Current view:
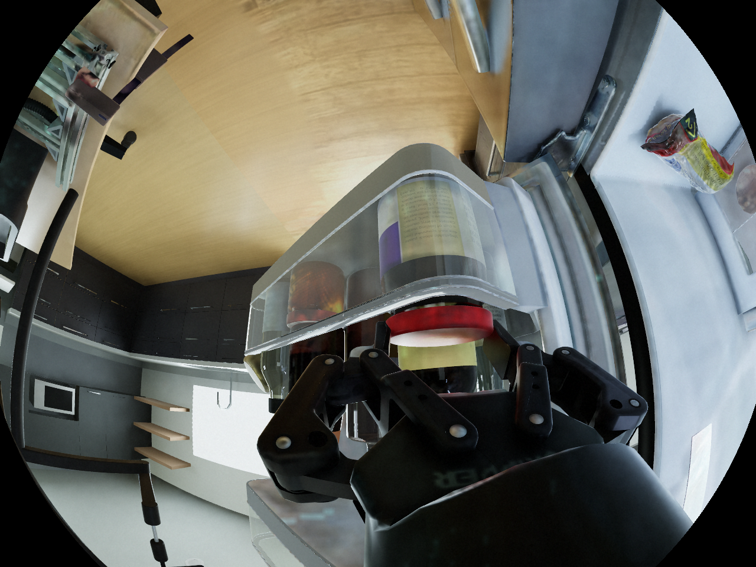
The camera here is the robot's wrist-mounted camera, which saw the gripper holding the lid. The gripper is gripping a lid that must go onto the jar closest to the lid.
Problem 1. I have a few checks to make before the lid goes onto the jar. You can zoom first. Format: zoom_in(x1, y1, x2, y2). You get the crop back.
zoom_in(330, 210, 530, 410)
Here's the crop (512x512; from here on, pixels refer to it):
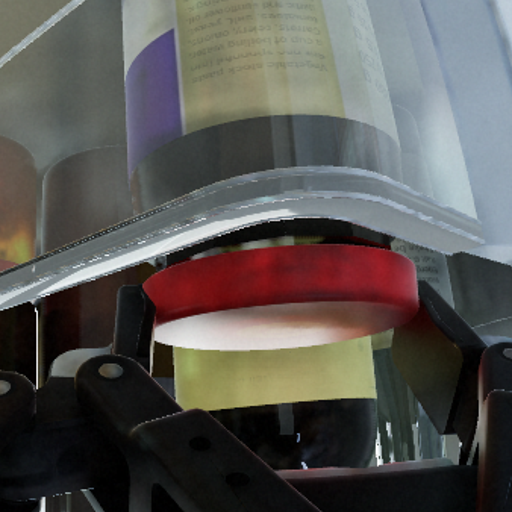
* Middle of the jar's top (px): (276, 274)
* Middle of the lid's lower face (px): (278, 283)
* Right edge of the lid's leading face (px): (413, 271)
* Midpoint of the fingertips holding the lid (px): (270, 314)
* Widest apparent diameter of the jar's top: 238 px
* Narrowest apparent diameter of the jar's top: 61 px
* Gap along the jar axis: 3.1 mm
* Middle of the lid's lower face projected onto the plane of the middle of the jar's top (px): (277, 271)

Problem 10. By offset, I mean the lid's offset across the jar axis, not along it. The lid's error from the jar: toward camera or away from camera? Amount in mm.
Toward camera, 3.5 mm.

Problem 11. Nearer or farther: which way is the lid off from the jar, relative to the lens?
Nearer

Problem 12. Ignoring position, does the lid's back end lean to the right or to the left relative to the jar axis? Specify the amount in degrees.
1° left

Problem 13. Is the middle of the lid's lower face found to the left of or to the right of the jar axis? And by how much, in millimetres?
0.3 mm right
